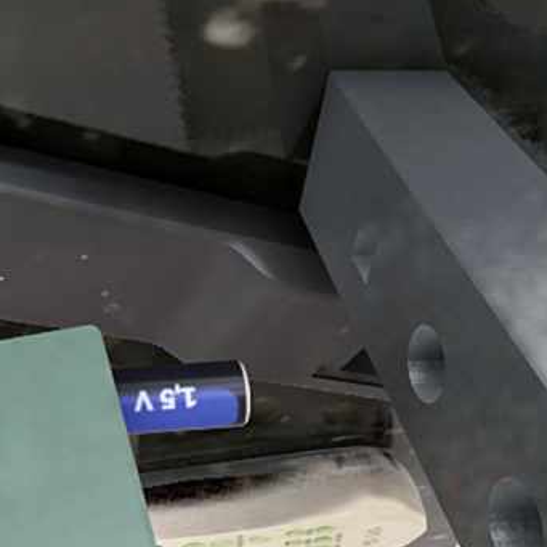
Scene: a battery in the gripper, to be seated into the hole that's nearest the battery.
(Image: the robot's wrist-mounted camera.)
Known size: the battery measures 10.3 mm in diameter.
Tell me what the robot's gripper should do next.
Tilt the battery's tail end 2 deg up in the image and 3 deg closer to the camera, pivoting on its leading end. Move the battery 3.6 mm up in the image and 1.4 mm closer to the camera. Then slide it straight in.
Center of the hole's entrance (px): (425, 363)
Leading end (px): (244, 392)
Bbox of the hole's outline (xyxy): [407, 324, 445, 403]
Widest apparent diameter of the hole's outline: 79 px
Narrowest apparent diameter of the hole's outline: 37 px
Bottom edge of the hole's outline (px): (428, 403)
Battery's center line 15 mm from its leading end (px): (149, 399)
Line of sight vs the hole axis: 64 deg
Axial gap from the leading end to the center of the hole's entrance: 28.8 mm
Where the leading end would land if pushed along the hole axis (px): (423, 386)
